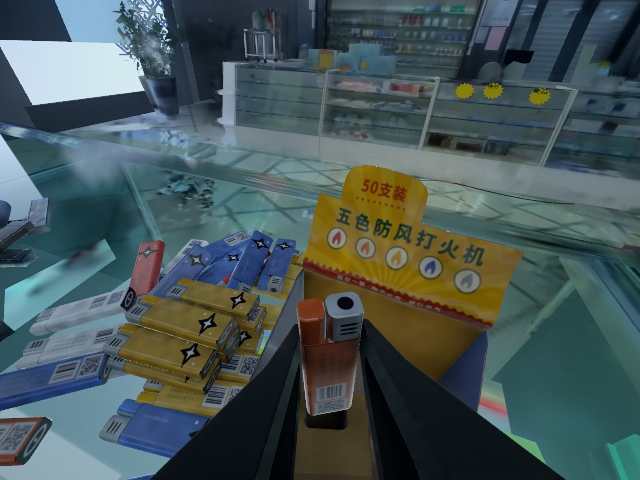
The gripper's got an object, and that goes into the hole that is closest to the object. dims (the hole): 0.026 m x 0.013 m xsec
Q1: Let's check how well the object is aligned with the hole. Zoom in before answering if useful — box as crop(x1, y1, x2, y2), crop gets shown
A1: crop(250, 270, 450, 470)
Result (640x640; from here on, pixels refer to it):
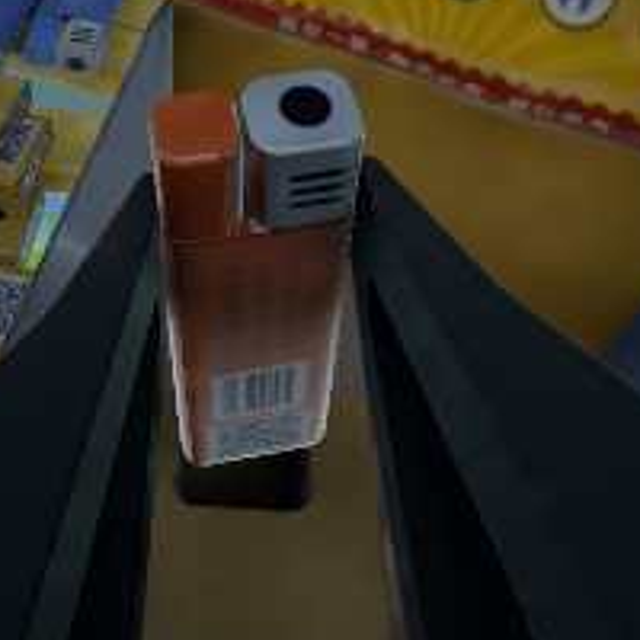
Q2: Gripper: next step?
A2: Tilt the object's rear end 4° to the right, pivoting on its bottom. Turn it 11° clockwise, as seen from its rear end. Then push it straight in.
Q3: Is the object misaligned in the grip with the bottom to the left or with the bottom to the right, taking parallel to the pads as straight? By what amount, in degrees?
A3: 0°
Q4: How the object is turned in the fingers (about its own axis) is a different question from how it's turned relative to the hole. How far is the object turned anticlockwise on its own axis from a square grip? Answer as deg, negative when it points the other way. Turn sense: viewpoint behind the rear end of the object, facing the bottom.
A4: 9
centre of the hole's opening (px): (243, 468)
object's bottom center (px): (251, 418)
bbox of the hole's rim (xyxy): [172, 426, 313, 512]
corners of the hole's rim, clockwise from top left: (177, 426), (309, 434), (313, 512), (172, 504)
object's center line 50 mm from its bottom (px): (253, 263)
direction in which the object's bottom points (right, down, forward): [0.02, 0.80, 0.60]
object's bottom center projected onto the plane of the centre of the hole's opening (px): (244, 466)
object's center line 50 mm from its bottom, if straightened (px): (275, 264)
